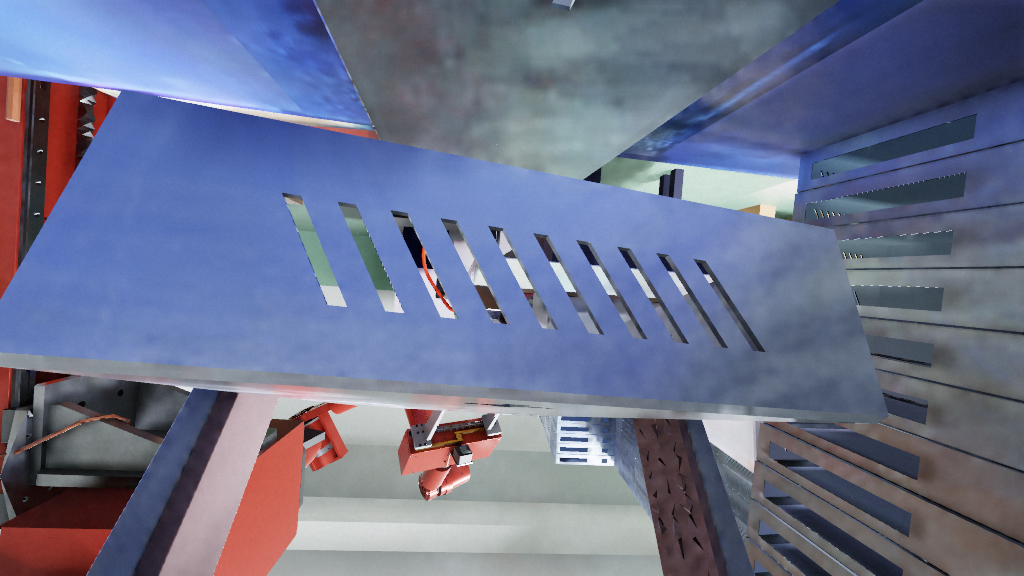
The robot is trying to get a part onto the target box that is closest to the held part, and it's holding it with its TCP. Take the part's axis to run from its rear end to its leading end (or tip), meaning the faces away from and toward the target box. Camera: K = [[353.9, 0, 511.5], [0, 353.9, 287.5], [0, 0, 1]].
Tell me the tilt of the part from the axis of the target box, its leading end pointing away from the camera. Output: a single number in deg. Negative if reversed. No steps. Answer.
21

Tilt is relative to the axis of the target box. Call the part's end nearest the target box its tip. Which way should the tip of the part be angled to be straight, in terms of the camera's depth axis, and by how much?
Toward the camera, 21°

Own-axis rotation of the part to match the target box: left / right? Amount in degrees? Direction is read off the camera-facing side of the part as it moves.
left, 1°

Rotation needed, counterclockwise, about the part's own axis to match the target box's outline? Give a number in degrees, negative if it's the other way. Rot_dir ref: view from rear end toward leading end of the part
1

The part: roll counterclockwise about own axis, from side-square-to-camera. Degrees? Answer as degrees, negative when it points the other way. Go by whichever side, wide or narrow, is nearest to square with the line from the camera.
-6

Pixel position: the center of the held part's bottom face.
[471, 322]

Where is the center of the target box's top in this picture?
[505, 128]

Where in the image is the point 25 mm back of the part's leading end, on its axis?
[464, 399]

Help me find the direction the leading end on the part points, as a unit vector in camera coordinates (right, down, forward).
[0.05, -0.94, 0.34]

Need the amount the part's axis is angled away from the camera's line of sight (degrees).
76°

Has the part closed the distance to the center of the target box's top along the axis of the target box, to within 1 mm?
no

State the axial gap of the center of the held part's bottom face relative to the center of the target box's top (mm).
66.4 mm

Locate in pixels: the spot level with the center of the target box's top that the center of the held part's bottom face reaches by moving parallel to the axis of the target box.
[486, 126]

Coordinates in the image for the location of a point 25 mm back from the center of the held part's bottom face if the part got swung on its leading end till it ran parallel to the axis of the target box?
[466, 395]
